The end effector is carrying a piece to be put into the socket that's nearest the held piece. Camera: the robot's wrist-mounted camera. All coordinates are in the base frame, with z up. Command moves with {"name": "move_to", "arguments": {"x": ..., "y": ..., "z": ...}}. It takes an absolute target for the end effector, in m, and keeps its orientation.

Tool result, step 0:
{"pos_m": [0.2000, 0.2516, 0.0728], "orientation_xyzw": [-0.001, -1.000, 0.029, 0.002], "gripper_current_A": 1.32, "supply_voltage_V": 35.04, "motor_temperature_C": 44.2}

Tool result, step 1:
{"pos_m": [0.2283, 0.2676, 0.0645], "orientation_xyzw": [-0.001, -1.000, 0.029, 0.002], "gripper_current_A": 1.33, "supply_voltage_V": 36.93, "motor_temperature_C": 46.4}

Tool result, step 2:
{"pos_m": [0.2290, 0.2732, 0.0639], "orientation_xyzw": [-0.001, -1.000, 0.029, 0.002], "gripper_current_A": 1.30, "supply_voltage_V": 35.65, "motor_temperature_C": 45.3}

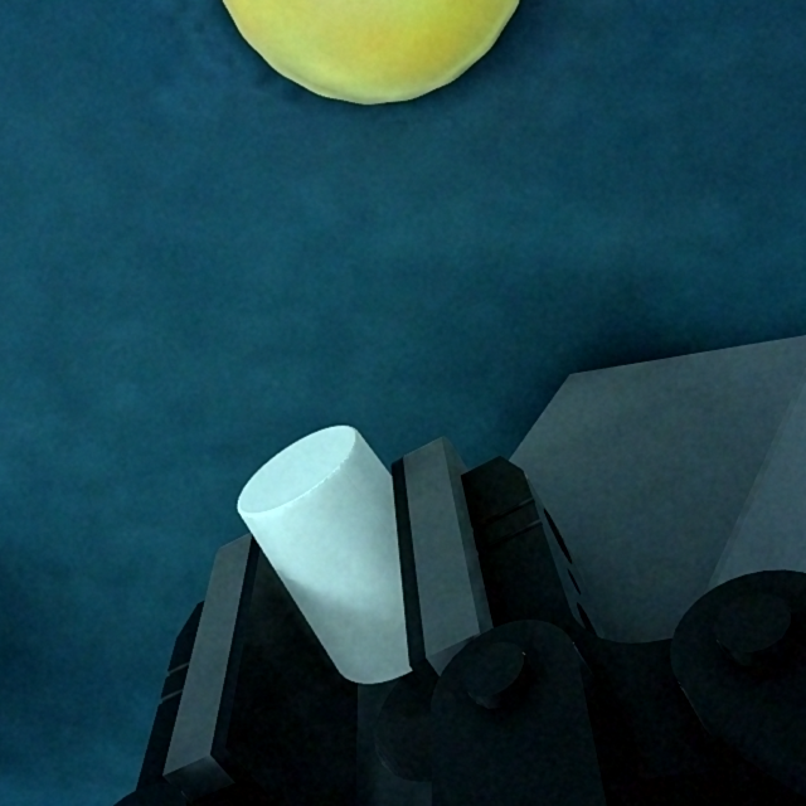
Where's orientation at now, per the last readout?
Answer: [-0.001, -1.000, 0.029, 0.002]
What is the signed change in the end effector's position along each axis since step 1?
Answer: [0.0007, 0.0056, -0.0006]
